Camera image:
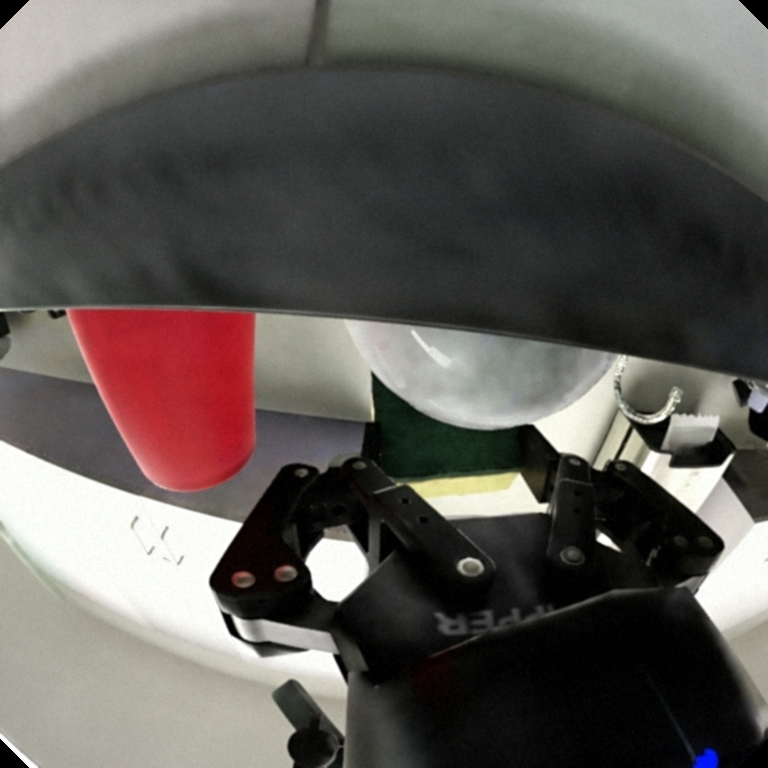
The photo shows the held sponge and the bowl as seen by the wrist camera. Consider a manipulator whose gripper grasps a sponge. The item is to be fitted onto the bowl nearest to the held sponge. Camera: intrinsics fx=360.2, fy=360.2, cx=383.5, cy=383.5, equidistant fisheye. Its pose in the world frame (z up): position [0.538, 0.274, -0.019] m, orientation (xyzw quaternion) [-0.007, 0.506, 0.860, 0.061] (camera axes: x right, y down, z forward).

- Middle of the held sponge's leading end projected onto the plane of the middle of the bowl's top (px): (452, 370)

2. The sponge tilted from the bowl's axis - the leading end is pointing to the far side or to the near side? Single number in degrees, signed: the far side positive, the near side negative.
-16

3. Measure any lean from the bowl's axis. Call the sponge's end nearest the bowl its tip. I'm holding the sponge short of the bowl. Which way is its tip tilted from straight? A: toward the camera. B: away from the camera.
A
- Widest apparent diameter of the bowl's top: 144 px
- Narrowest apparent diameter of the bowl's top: 69 px

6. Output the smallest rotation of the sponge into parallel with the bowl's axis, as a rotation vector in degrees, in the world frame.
[16, 0, 0]

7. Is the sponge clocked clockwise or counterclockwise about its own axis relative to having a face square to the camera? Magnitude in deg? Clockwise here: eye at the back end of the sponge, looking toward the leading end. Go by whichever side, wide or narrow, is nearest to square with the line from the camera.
Clockwise, 21°
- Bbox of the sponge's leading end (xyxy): [369, 352, 535, 477]

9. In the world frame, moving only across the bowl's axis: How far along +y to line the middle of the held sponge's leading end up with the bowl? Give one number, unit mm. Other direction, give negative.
-14.1
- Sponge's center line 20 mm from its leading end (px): (439, 428)

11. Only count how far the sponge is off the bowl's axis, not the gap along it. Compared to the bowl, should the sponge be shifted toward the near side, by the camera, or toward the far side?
Toward the near side, 12.9 mm.

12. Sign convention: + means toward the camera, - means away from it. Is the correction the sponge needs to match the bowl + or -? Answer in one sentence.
The correction is +.

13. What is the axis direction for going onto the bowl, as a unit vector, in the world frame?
[0.00, 0.00, -1.00]

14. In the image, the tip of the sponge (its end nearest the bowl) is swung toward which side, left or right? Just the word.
right
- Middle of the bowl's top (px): (466, 386)

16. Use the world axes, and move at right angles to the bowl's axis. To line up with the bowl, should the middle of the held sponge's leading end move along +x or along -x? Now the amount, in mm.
-x, 5.6 mm
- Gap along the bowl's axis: 18.7 mm
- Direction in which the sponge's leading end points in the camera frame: [0.04, -0.70, -0.71]
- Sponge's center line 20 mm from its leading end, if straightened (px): (439, 436)
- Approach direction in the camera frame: [0.07, -0.87, -0.49]
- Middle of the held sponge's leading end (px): (445, 404)
